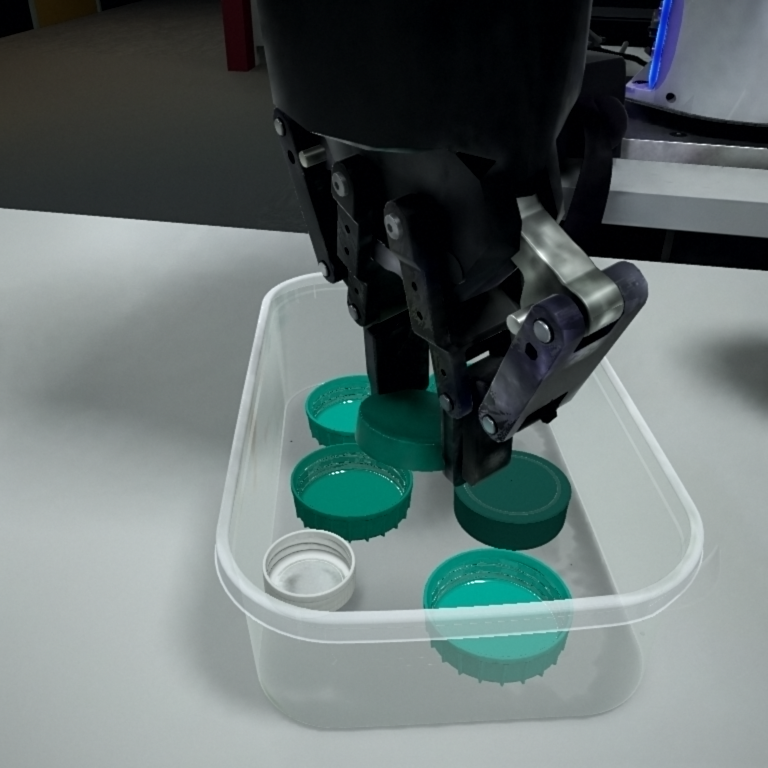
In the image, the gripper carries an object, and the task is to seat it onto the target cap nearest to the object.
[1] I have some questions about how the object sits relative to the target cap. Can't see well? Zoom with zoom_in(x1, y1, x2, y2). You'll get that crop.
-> zoom_in(290, 330, 650, 690)
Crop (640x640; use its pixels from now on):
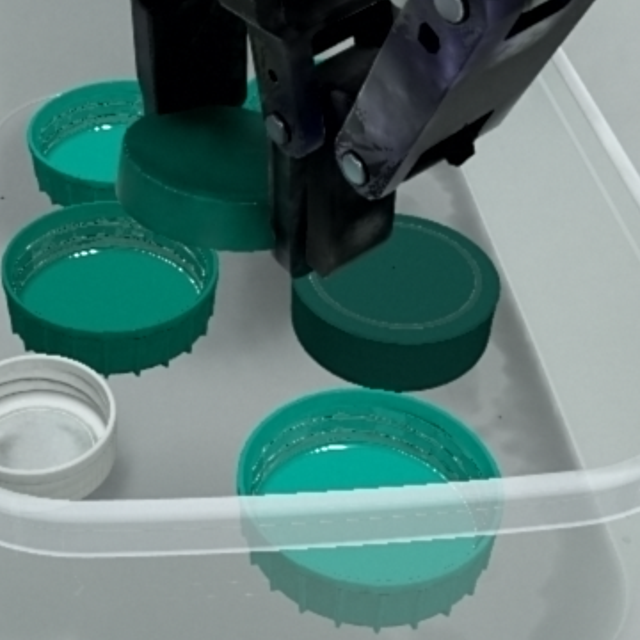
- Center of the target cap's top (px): x=110, y=261
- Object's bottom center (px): x=220, y=196
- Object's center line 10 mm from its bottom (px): x=226, y=151
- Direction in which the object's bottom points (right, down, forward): [-0.11, 0.90, 0.43]
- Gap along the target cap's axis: 4.4 mm
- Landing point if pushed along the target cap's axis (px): x=220, y=214
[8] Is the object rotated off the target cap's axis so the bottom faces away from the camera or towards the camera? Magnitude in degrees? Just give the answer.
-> Towards, 5.6°
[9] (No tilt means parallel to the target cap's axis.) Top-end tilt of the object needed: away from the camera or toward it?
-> The top end needs tilting 5.6° toward the camera.
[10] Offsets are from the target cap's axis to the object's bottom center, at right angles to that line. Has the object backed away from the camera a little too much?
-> Yes
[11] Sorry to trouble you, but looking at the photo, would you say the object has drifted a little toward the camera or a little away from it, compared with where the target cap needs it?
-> away
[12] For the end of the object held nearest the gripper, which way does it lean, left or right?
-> right
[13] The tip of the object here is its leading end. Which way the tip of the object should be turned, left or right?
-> It should be turned to the right.
